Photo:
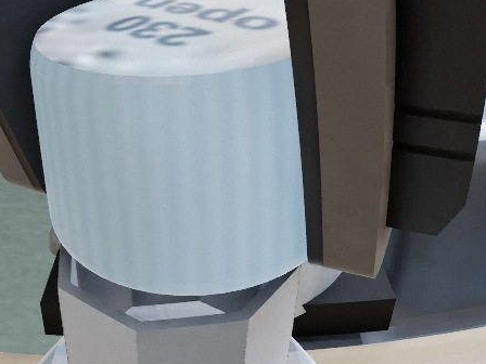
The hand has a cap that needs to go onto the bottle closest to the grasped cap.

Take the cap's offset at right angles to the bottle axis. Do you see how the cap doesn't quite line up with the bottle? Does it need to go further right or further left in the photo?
It needs to go further left.
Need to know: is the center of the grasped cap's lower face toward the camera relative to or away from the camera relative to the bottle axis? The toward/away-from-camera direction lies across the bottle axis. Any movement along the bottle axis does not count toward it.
Away
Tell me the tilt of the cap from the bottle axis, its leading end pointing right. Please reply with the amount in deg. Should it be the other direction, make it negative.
+3
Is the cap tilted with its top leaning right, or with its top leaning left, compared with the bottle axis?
Left
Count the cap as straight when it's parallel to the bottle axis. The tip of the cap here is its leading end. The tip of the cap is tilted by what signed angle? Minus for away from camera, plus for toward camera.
-3°
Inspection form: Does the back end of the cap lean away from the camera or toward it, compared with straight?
The back end leans 3° toward the camera.
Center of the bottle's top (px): x=175, y=249
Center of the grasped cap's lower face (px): x=196, y=201
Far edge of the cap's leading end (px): x=193, y=135
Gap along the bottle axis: 4 mm
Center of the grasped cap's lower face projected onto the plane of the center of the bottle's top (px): x=196, y=228
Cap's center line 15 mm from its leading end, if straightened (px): x=195, y=81
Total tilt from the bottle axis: 4°
